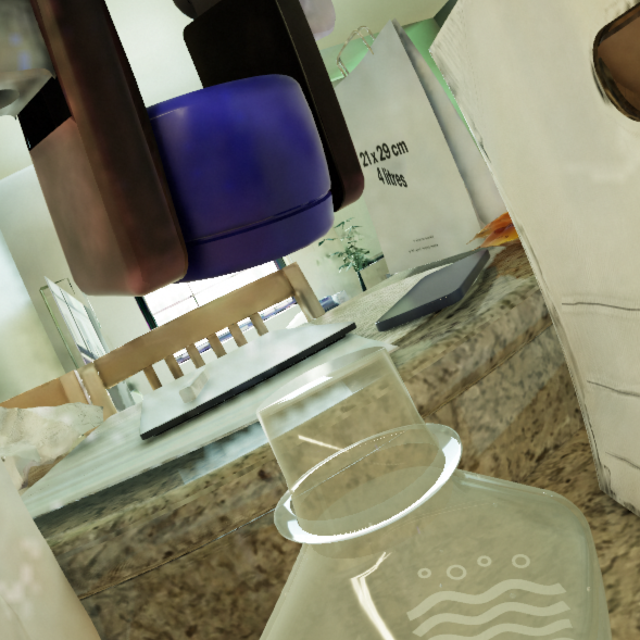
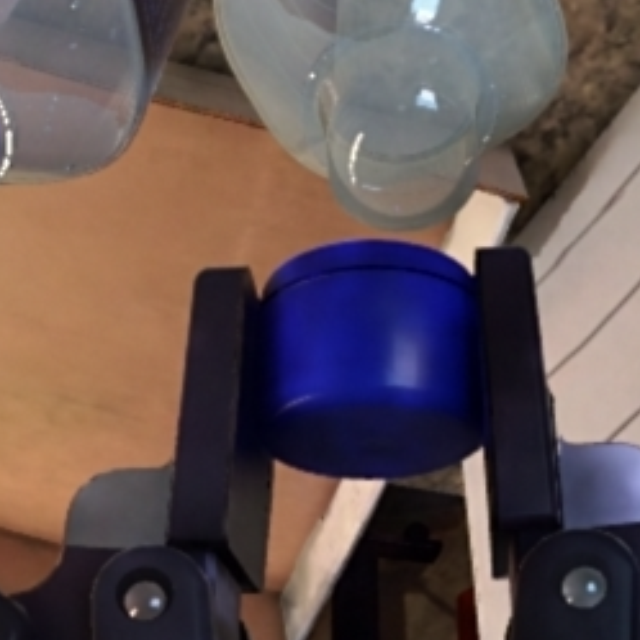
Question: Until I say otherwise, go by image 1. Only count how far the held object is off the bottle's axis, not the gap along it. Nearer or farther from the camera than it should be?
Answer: nearer
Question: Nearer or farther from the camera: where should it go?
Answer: farther
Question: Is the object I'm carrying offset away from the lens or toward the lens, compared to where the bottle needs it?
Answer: It's offset toward the lens.
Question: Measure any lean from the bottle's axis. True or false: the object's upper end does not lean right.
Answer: false
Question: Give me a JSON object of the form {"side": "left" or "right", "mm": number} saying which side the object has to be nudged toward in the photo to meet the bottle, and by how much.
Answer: {"side": "right", "mm": 2}
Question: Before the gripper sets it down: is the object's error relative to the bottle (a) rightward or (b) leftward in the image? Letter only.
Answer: b
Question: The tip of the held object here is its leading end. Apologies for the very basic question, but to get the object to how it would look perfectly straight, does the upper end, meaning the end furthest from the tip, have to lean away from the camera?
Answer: Yes
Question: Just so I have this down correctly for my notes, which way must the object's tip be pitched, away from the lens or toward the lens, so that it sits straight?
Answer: Toward
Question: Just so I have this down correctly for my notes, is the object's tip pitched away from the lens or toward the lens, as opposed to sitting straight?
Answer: Away
